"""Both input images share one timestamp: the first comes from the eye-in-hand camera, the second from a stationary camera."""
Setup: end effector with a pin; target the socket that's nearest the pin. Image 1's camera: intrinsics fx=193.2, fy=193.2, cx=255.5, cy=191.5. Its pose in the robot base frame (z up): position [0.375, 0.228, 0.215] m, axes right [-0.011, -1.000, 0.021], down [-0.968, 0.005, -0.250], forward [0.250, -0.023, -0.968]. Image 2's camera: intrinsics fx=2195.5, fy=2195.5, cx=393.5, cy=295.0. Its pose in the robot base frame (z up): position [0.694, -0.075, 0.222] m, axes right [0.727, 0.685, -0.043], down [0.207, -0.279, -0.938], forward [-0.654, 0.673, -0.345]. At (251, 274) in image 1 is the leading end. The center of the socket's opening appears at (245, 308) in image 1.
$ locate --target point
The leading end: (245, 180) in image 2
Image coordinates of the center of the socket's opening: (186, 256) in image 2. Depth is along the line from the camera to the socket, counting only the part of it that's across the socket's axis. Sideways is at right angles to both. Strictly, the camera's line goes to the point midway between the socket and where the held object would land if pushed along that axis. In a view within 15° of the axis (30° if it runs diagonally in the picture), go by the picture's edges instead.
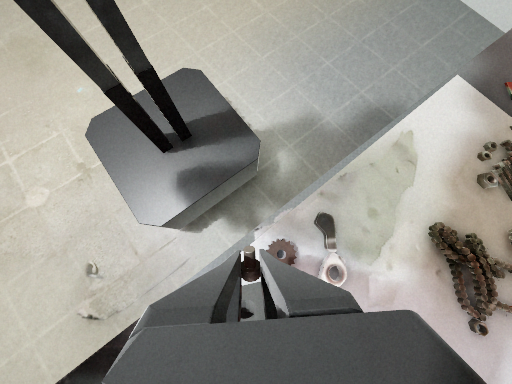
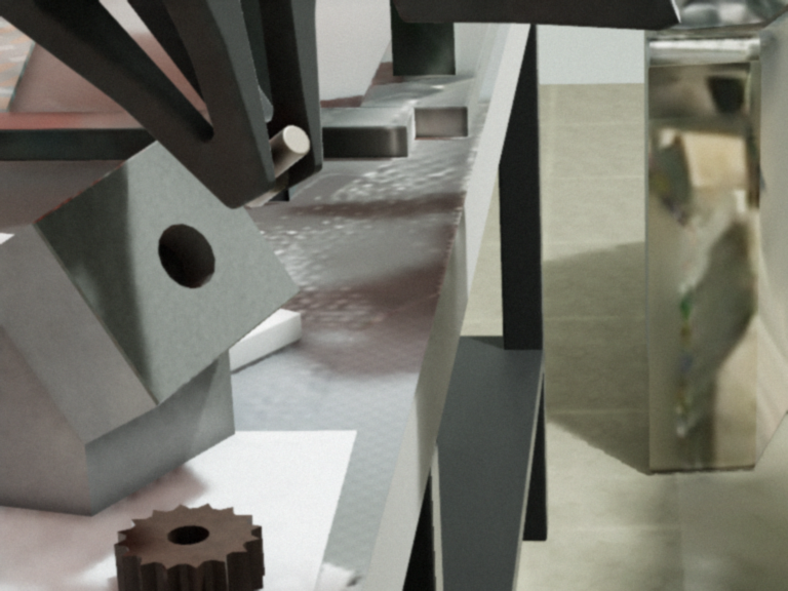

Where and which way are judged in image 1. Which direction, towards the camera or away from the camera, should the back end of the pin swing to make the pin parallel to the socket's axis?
Away
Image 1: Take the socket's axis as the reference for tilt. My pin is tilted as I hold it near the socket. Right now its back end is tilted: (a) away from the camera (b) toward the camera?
b
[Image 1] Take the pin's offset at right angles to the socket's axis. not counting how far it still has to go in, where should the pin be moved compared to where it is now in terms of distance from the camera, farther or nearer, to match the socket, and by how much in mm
farther, 7.0 mm
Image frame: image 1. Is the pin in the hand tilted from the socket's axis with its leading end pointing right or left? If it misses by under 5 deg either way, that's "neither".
neither
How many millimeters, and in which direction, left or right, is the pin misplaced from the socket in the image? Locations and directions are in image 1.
5.5 mm, right
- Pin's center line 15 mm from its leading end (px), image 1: (249, 255)
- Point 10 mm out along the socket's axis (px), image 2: (211, 241)
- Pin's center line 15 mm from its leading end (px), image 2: (284, 149)
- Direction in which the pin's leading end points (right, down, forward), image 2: [-0.59, 0.40, 0.70]
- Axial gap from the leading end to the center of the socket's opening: 35.0 mm
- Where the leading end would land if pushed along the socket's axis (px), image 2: (155, 236)
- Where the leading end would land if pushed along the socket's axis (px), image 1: (253, 316)
